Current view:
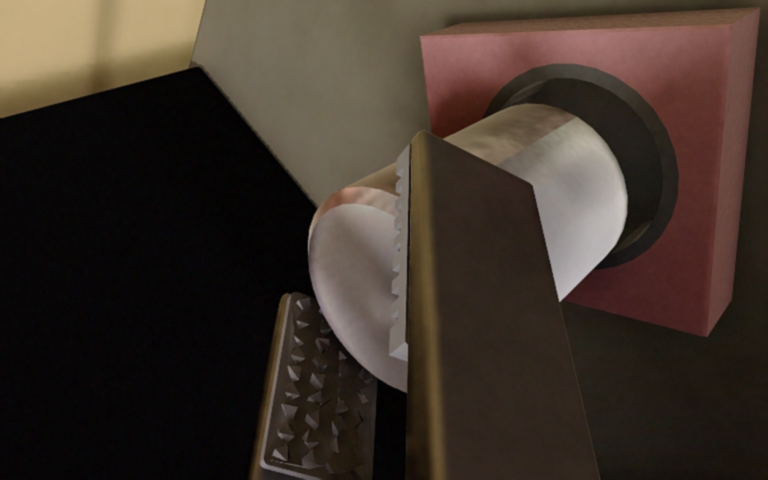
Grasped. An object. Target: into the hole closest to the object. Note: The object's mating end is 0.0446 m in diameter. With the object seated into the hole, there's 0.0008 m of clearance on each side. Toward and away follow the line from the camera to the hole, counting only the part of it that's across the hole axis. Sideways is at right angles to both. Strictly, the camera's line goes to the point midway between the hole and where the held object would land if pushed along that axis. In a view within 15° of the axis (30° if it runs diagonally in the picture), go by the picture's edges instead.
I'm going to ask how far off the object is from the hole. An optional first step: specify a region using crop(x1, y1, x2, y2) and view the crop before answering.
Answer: crop(260, 0, 730, 470)
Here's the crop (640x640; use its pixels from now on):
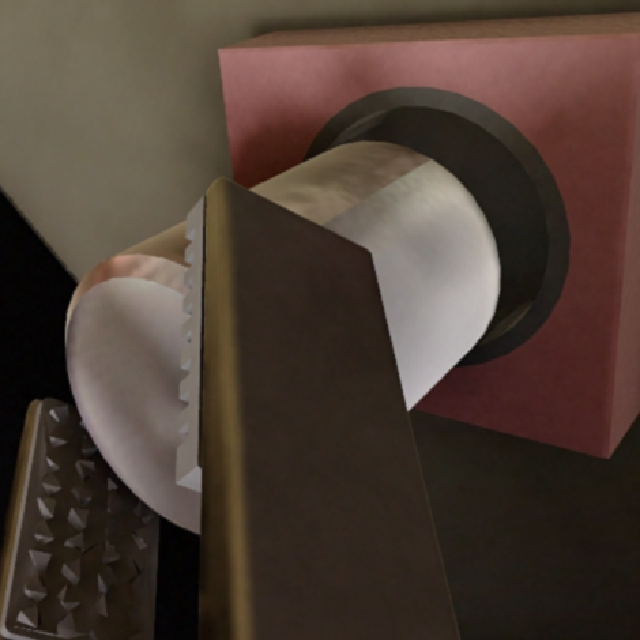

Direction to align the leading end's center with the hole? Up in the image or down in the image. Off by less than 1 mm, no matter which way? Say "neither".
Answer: neither

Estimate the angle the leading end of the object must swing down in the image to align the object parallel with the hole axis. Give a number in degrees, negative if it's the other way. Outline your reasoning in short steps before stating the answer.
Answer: Leading end at (382, 259)
50 mm back along its center line: (212, 380)
If it were straight, that would be at (212, 378)
The difference has a component of 1.4 px down in the image
At about 6.89 px/mm, that's 1.4 / 6.89 = 0.2 mm
Its tail end leans asin(0.2 / 50) = 0° that way
Answer: 0

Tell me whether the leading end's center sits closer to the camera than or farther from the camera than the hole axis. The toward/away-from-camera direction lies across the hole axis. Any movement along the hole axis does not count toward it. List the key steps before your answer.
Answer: Leading end at (382, 259), hole at (417, 234)
Gap along the axis ≈ 4.9 mm
Pushed straight in, it lands at (395, 250)
Its miss has a component of 26.4 px farther from the camera
Scale that way ≈ 4.67 px/mm
Offset = 26.4 / 4.67 = 5.7 mm
Answer: Farther
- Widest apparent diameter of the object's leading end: 245 px
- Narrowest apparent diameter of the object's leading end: 203 px
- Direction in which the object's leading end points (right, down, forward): [0.66, -0.40, 0.64]
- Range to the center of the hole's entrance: 16.3 cm
